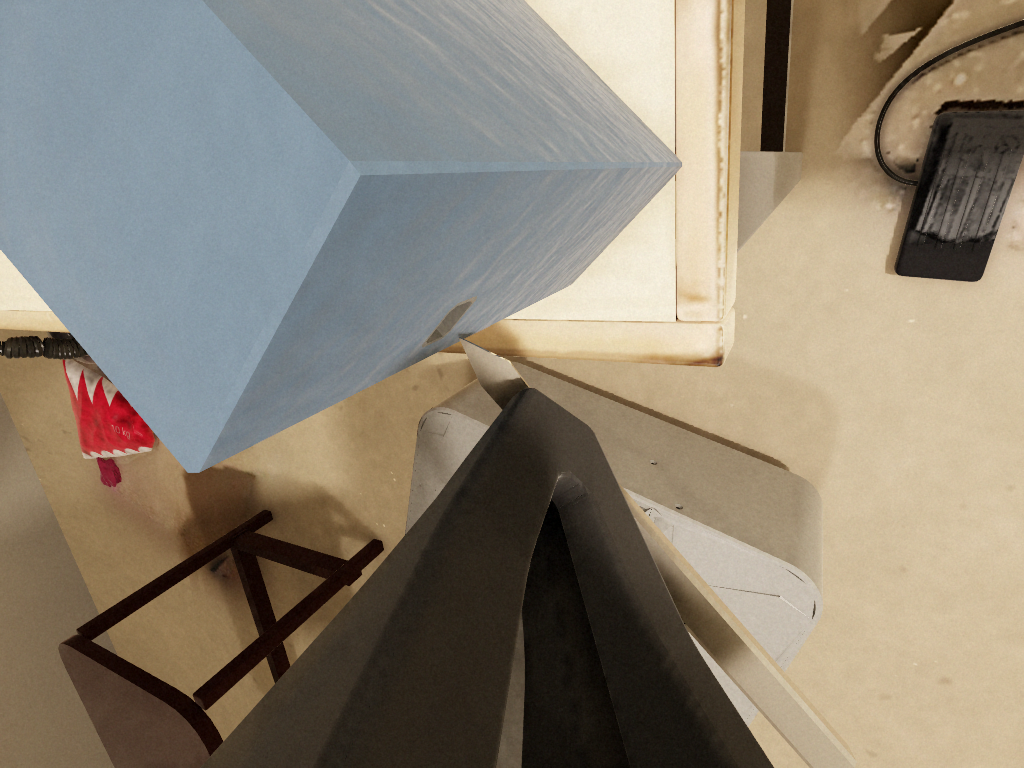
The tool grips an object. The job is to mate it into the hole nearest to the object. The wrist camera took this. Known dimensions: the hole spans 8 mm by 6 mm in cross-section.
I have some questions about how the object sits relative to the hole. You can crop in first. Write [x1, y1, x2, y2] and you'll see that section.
[370, 290, 540, 460]
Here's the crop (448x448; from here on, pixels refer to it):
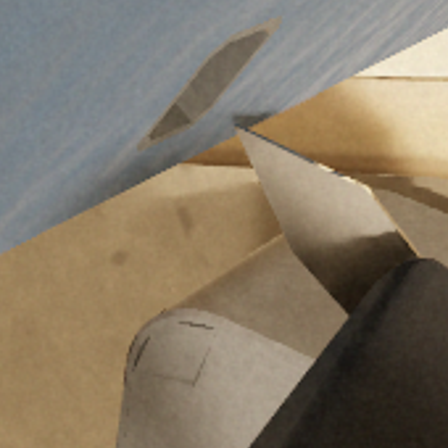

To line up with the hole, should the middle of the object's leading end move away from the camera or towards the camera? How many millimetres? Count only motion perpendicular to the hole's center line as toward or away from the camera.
8 mm towards

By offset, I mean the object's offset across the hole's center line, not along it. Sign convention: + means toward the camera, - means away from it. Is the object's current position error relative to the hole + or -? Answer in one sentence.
The error is -.

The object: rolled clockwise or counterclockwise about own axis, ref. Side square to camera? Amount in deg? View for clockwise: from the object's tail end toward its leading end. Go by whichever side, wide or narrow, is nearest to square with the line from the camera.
16 degrees counterclockwise

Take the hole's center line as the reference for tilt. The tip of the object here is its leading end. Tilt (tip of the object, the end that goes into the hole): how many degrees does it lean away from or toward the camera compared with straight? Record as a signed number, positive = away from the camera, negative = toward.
-10°

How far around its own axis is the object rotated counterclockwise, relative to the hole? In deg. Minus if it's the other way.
-19

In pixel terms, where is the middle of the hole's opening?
(209, 84)

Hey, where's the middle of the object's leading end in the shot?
(236, 123)

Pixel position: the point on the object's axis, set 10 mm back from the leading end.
(347, 249)

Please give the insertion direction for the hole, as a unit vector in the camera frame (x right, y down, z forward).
[-0.67, -0.74, 0.07]

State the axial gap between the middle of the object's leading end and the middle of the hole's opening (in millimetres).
1

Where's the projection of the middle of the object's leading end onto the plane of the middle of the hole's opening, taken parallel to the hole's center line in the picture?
(225, 111)
